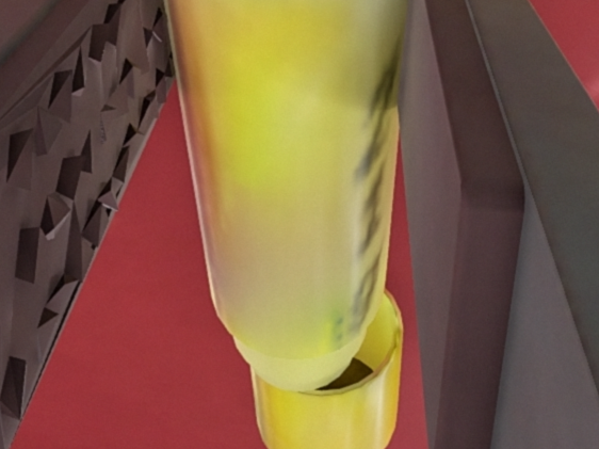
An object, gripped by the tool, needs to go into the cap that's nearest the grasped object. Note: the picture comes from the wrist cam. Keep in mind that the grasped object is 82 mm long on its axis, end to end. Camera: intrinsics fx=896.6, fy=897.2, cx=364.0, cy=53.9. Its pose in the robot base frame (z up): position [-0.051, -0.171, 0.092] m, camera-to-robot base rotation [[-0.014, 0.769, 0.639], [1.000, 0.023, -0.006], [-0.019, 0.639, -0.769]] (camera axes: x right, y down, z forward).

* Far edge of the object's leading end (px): x=299, y=287
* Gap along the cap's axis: 0.12 cm
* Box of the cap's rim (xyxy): [256, 272, 392, 389]

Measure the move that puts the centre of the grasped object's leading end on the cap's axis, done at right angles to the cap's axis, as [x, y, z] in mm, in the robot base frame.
[0.0, 3.6, -2.5]
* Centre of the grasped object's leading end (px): x=300, y=337
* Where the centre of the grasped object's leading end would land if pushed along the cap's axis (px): x=300, y=341

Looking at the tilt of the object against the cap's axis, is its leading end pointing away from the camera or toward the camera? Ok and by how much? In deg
Away, 5°

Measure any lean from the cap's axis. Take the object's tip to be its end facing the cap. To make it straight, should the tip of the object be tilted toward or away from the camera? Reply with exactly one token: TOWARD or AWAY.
TOWARD

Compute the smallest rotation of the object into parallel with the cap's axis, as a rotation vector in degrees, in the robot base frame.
[0, -4, 1]

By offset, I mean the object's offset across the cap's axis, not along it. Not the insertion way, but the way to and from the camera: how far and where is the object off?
2.2 mm too close to the camera

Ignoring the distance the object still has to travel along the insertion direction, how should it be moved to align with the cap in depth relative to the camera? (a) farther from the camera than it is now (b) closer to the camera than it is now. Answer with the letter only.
a
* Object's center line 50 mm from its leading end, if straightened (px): x=286, y=93
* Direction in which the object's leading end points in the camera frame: [-0.03, 0.72, 0.70]
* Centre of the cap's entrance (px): x=325, y=327
